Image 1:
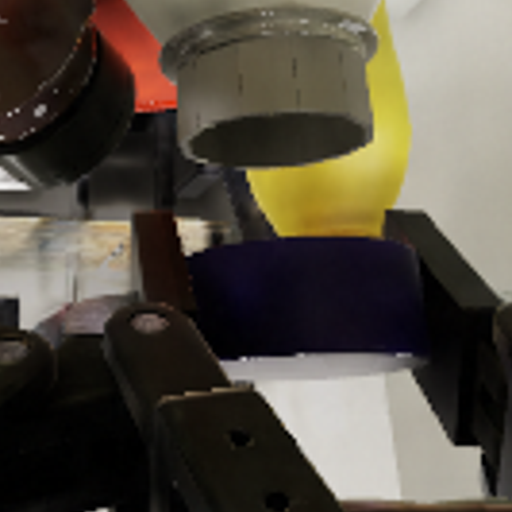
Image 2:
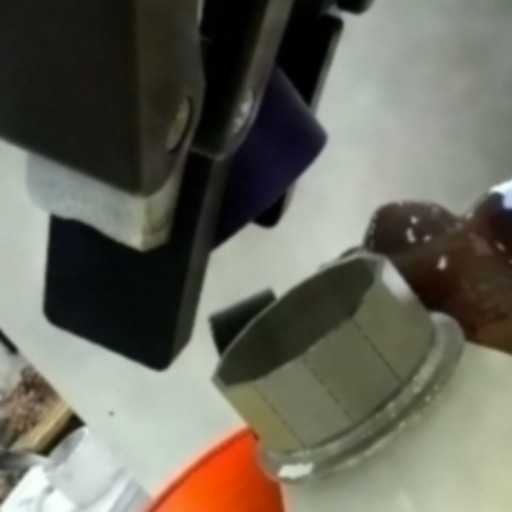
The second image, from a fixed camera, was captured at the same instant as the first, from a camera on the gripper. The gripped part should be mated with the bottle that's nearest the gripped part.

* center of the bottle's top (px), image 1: [275, 142]
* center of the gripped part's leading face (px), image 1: [290, 261]
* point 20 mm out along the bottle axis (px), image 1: [287, 256]
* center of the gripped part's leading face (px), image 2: [223, 215]
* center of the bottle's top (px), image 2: [294, 319]
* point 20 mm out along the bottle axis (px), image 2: [219, 227]
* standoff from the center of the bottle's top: 21.2 mm
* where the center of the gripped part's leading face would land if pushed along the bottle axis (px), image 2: [303, 315]
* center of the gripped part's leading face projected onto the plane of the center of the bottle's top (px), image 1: [277, 139]
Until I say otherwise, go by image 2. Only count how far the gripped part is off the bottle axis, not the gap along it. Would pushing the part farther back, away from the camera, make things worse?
No
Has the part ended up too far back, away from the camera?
No
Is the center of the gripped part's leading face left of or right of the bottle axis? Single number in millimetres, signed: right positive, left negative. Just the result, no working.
1.7
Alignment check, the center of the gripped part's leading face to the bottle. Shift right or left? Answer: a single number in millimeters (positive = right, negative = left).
-1.7
